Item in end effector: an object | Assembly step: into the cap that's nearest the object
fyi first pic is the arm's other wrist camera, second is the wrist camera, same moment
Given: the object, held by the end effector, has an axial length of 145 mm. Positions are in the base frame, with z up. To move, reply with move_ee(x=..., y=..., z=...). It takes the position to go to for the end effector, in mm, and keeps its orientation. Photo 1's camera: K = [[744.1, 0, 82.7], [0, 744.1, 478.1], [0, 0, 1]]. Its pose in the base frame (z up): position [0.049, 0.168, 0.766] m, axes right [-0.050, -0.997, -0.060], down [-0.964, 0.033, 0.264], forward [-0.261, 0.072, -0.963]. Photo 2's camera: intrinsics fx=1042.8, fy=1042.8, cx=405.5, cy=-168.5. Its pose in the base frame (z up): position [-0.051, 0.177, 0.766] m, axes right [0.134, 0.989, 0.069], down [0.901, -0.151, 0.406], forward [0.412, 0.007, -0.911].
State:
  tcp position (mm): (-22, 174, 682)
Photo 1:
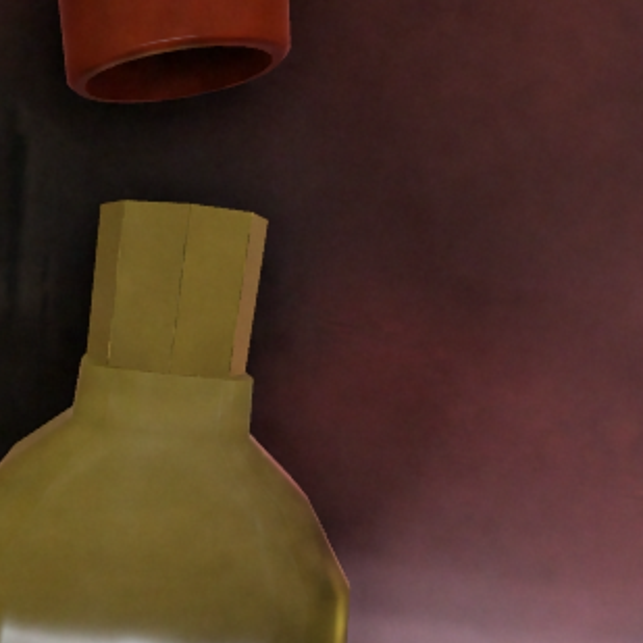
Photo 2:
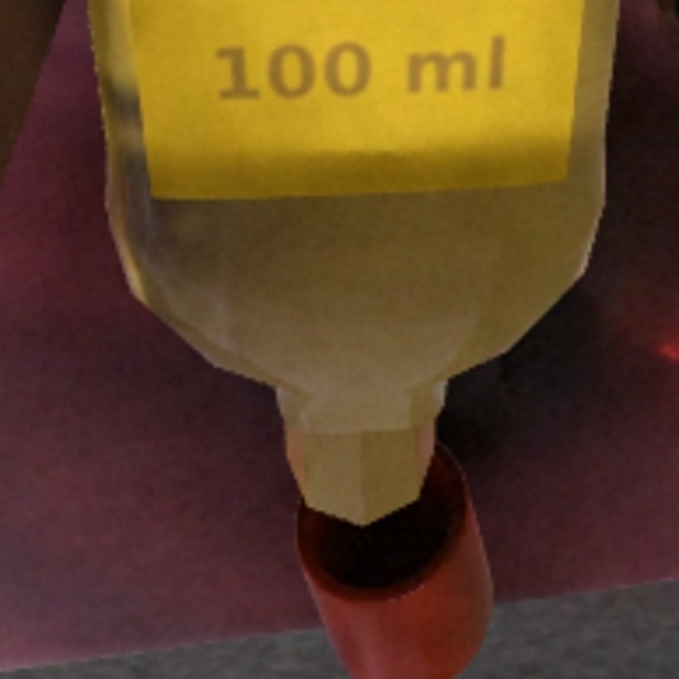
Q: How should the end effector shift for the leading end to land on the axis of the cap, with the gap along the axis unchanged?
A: move_ee(x=-22, y=174, z=680)
